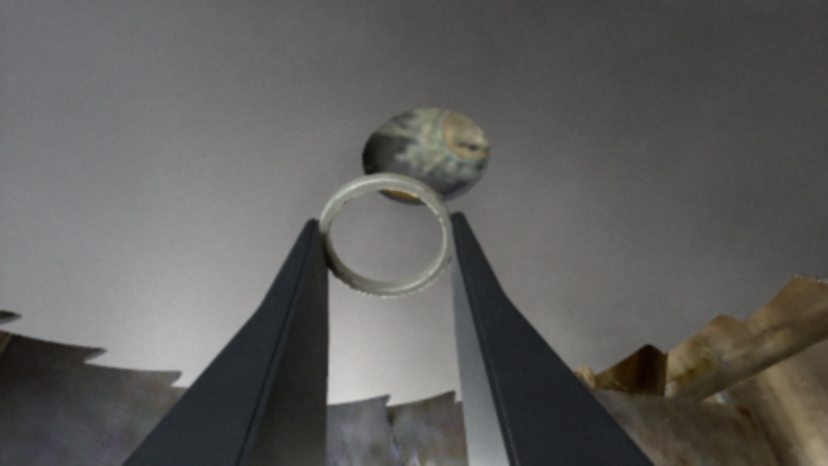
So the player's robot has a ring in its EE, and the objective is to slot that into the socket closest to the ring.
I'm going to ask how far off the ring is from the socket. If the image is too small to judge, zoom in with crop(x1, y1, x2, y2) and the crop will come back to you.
crop(210, 60, 520, 370)
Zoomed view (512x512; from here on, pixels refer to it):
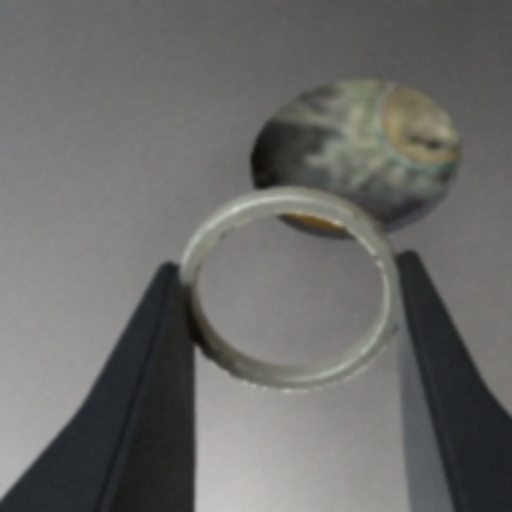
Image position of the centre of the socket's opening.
(356, 167)
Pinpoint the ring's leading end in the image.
(291, 288)
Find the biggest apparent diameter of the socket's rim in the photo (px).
212 px
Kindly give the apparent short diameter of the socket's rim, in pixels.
158 px
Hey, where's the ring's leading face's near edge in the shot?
(282, 186)
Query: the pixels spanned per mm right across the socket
6.9
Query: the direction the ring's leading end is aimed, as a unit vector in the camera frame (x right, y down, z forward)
[-0.02, -0.50, 0.87]
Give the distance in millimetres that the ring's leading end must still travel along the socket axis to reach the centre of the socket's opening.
16.8 mm
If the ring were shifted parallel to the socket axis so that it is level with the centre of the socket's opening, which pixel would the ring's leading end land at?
(288, 203)
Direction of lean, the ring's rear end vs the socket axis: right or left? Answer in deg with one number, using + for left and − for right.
1
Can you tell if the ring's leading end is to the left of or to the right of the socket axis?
left
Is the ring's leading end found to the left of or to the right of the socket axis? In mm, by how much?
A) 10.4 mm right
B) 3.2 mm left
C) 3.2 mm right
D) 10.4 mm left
D
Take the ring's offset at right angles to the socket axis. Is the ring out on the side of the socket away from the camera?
Yes
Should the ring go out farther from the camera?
No
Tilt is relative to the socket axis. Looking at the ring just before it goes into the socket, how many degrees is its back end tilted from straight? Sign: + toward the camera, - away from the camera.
+20°
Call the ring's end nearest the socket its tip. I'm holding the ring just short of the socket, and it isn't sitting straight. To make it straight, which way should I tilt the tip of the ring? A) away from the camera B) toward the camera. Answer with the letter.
B
